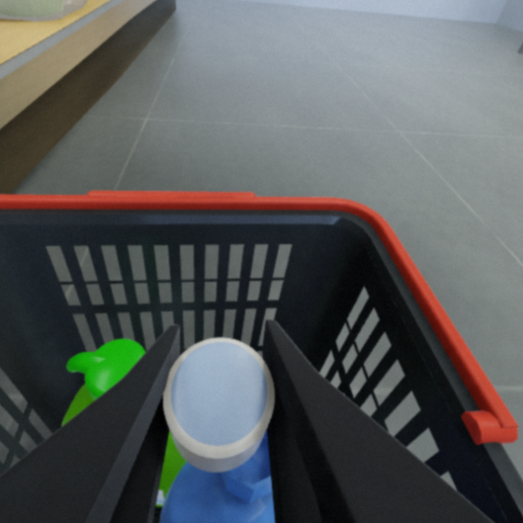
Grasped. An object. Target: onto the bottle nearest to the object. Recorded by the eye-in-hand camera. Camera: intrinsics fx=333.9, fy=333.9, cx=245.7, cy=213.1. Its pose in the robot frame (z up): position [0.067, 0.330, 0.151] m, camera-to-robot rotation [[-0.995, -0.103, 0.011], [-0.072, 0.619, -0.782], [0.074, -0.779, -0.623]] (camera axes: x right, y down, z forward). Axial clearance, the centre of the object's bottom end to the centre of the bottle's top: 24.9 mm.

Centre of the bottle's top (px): [253, 446]
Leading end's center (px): [218, 413]
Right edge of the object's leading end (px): [266, 422]
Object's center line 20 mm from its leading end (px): [219, 390]
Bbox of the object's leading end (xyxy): [170, 364, 266, 472]
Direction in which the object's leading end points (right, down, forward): [-0.07, 0.72, 0.69]
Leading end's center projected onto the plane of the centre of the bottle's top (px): [217, 441]

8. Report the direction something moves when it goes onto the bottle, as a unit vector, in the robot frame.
[0.00, 0.00, -1.00]

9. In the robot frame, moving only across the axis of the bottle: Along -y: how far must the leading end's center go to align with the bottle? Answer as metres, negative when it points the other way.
-0.0002

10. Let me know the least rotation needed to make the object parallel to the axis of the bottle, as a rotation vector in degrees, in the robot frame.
[5, 0, 0]

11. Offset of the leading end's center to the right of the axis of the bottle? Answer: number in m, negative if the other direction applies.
-0.0128

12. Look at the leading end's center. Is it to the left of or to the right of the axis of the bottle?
Left

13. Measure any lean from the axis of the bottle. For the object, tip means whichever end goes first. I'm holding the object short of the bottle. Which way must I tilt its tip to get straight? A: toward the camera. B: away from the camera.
A
